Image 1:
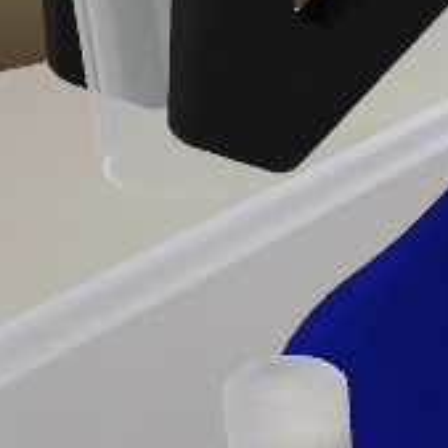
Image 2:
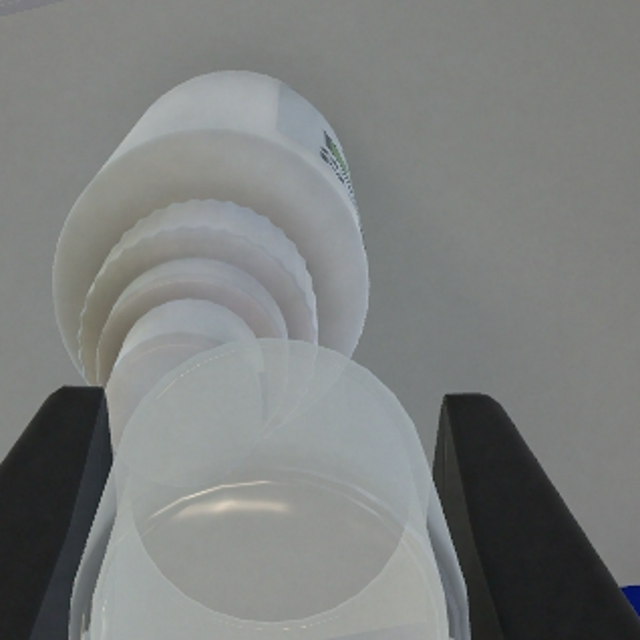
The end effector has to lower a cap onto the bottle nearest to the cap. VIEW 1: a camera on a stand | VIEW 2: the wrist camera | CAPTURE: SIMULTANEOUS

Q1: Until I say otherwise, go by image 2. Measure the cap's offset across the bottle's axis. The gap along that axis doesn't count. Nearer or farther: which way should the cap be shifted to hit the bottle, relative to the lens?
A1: Farther
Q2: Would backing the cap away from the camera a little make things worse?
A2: No
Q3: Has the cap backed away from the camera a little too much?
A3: No
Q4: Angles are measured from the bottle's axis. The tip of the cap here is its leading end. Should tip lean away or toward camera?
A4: toward
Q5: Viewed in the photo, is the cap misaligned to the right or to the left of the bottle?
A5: Right
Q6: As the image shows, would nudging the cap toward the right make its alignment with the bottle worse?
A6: Yes
